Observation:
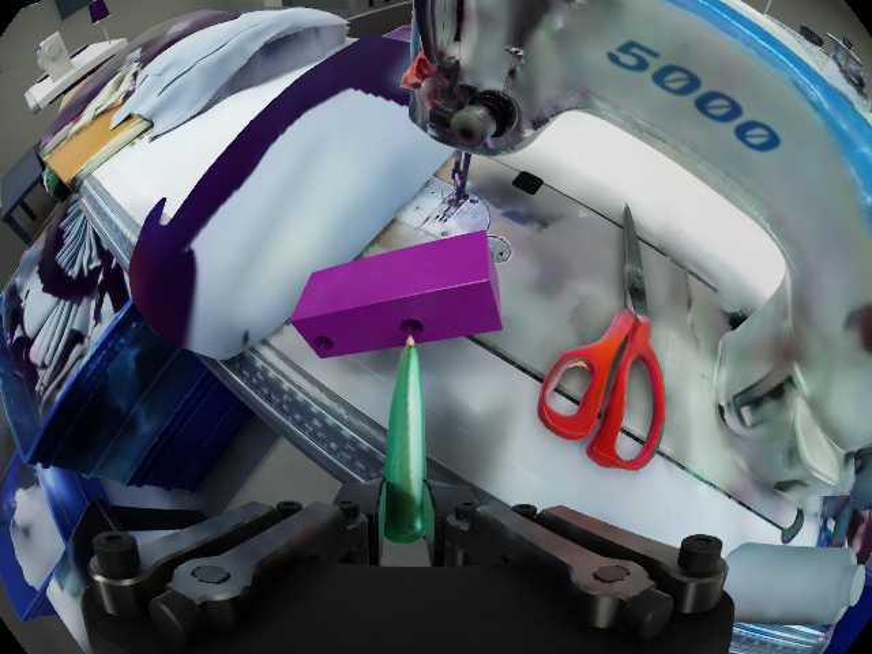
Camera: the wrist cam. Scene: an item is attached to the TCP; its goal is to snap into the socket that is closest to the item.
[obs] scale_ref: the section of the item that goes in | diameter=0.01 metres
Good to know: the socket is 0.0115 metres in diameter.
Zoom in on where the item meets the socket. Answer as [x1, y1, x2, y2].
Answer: [320, 290, 460, 430]
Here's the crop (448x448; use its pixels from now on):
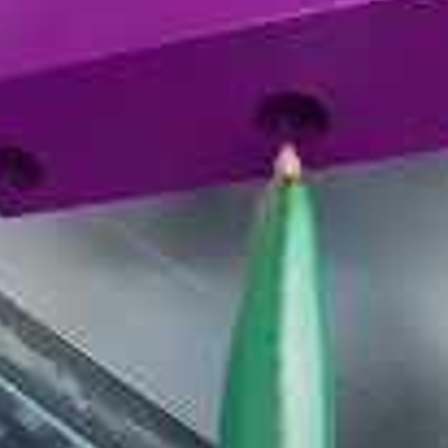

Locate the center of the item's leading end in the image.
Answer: (288, 145)

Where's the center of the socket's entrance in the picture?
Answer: (291, 119)

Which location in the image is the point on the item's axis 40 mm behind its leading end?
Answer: (277, 392)

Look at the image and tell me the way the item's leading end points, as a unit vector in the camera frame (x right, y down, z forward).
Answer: [0.00, -0.82, 0.57]

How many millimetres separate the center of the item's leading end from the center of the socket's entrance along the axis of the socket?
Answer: 2 mm

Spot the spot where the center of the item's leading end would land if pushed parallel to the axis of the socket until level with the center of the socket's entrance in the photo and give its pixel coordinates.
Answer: (289, 135)

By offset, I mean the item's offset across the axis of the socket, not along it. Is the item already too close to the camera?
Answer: No

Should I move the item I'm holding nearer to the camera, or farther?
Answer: I should move it nearer.

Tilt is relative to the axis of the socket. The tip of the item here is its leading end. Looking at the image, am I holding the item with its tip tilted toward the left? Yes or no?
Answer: Yes

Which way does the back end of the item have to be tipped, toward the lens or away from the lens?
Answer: Toward the lens

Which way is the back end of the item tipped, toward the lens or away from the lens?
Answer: Away from the lens
